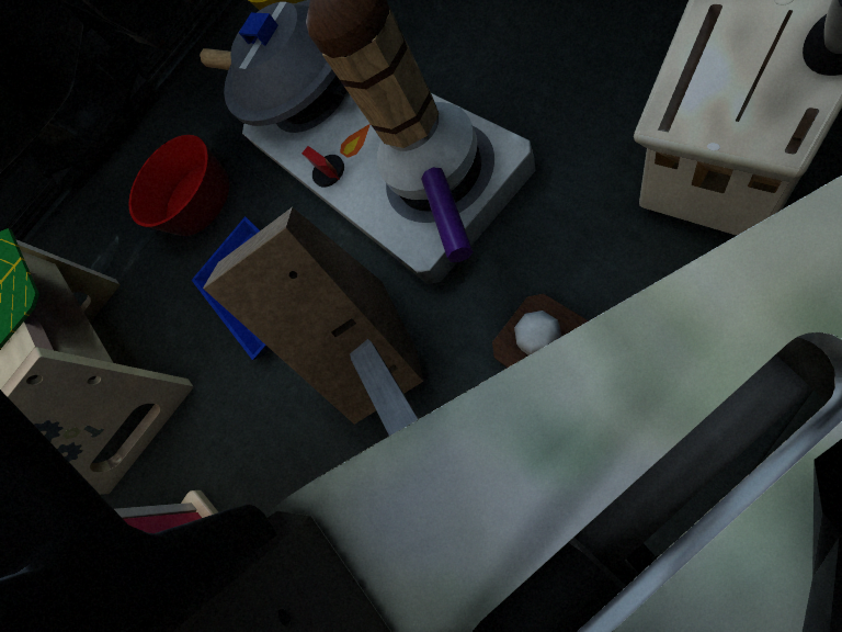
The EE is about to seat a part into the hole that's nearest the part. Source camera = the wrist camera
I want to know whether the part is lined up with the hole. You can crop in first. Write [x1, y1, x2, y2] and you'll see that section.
[240, 230, 440, 430]
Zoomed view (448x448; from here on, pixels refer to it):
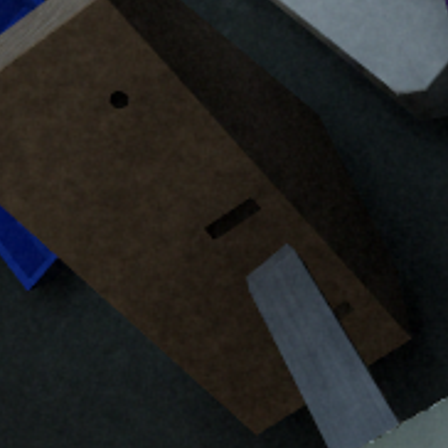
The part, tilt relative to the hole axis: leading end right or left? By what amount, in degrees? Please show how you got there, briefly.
Leading end at [267, 260]
50 mm back along its center line: [341, 394]
If it were straight, that would be at [277, 407]
The difference has a component of 65.2 px right
At about 5.21 px/mm, that's 65.2 / 5.21 = 12.5 mm
Its rear end leans asin(12.5 / 50) = 14° that way, so its leading end points left
=> Left, 14 degrees
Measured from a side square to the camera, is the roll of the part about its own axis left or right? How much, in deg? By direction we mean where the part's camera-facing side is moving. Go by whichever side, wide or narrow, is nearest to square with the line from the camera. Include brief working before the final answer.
Across its leading end, its midline runs from [246, 278] to [289, 242]
Square to the camera, that would run from [243, 274] to [292, 247]
So it's rolled about 14° left
=> Left, 14 degrees
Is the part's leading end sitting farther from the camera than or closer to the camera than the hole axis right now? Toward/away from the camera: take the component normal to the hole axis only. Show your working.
Leading end at [267, 260], hole at [232, 218]
Gap along the axis ≈ 40.1 mm
Pushed straight in, it lands at [262, 177]
Its miss has a component of 40.8 px closer to the camera
Scale that way ≈ 3.18 px/mm
Offset = 40.8 / 3.18 = 12.8 mm
=> Closer
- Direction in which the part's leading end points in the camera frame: [-0.40, -0.46, 0.79]
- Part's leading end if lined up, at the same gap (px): [233, 306]
